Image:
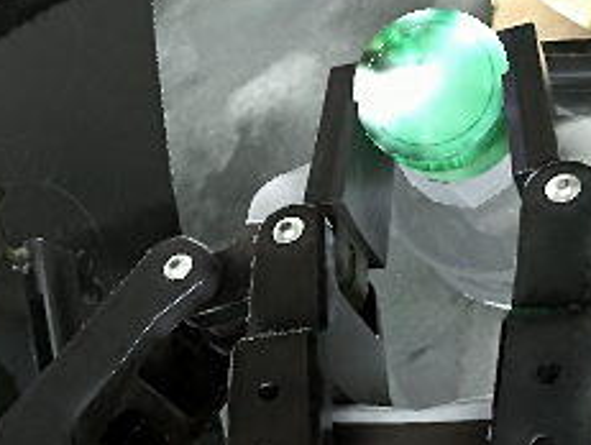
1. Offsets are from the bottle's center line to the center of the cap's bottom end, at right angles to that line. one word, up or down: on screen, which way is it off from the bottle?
up
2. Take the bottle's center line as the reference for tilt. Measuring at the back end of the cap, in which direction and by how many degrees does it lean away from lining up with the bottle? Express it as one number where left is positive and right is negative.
-3.9°
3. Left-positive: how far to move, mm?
4.4 mm
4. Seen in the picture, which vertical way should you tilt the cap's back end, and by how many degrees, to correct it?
Up, 7.3°
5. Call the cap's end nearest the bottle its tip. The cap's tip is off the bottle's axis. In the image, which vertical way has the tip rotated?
Up
